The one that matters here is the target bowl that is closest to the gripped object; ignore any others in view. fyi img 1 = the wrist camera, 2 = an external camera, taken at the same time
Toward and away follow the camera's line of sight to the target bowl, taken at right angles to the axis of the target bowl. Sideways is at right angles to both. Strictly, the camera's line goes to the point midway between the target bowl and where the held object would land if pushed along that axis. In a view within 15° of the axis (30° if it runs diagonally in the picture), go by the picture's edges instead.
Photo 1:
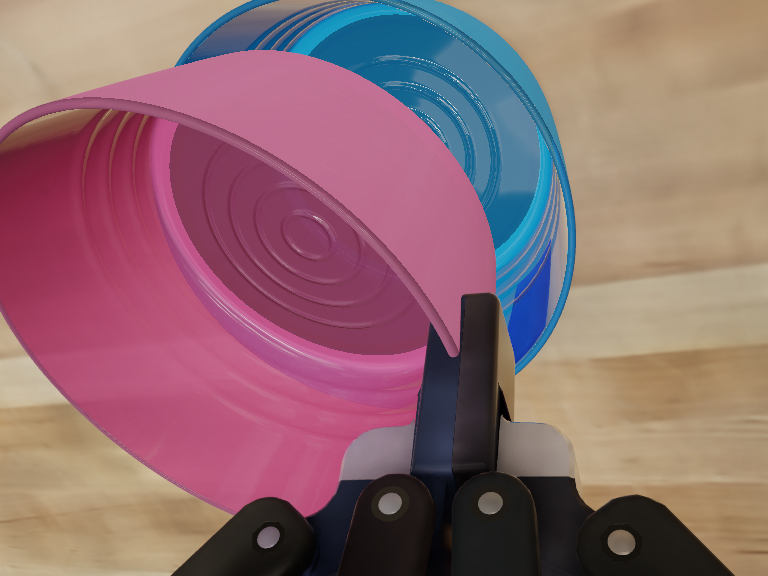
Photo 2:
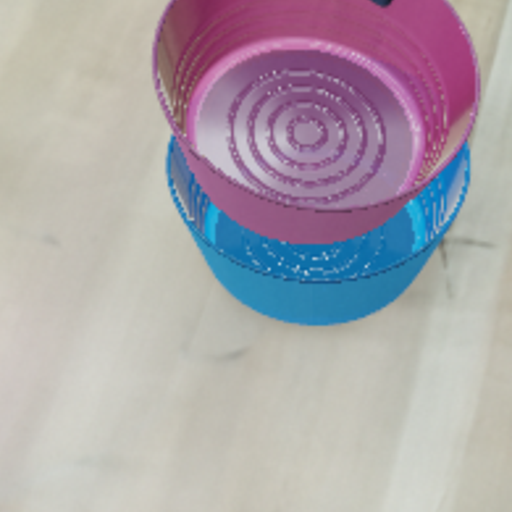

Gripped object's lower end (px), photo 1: (315, 227)
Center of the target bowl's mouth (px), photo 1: (348, 223)
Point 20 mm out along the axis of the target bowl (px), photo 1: (316, 259)
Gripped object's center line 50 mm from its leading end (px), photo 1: (206, 363)
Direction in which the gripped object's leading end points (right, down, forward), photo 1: [0.40, -0.62, 0.68]
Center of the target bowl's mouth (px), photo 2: (319, 159)
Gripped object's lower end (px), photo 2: (305, 139)
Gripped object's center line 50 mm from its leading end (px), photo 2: (320, 66)
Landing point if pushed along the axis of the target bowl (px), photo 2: (305, 159)
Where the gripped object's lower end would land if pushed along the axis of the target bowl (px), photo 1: (335, 206)
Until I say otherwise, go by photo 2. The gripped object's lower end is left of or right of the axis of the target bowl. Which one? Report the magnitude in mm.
Left, 5.6 mm
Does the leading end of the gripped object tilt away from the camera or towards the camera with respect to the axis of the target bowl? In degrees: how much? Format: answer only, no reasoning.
Away, 8 deg
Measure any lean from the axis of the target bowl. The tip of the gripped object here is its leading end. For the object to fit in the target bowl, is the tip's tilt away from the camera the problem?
Yes
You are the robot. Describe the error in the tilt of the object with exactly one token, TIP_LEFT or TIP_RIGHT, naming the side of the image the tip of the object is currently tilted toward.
TIP_LEFT
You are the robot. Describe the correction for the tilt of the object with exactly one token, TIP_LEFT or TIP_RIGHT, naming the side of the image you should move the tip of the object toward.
TIP_RIGHT
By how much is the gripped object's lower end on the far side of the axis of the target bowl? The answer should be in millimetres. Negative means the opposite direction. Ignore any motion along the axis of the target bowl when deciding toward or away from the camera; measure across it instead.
-0.4
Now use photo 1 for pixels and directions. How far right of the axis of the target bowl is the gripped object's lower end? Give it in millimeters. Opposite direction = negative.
-5.5
